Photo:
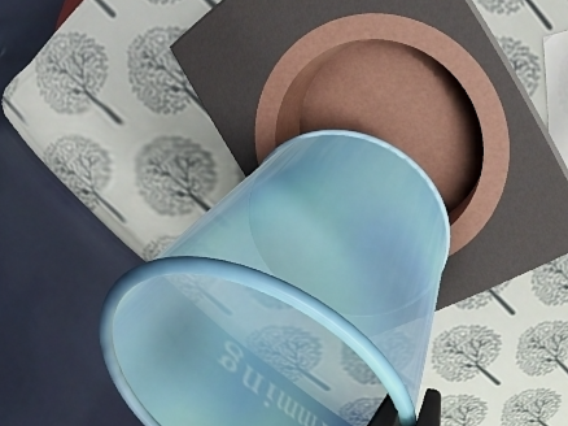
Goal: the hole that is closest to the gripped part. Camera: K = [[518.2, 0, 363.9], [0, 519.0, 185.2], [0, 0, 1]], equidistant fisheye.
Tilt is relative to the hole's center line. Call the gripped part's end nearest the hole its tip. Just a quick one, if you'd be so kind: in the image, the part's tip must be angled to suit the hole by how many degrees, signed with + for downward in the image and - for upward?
+7°
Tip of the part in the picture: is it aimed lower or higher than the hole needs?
higher
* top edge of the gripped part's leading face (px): [339, 128]
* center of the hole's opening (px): [373, 149]
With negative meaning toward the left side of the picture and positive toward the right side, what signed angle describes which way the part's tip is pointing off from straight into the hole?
-3°
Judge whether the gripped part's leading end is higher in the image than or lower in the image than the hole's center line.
lower
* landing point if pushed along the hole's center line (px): [353, 219]
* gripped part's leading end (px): [344, 229]
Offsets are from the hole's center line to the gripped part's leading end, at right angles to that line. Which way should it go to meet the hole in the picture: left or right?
Right
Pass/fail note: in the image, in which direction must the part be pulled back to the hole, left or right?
Right
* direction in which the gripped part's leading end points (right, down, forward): [0.24, -0.40, 0.88]
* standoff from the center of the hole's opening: 11.3 mm
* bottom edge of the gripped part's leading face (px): [349, 313]
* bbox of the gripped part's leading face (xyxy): [248, 128, 450, 313]
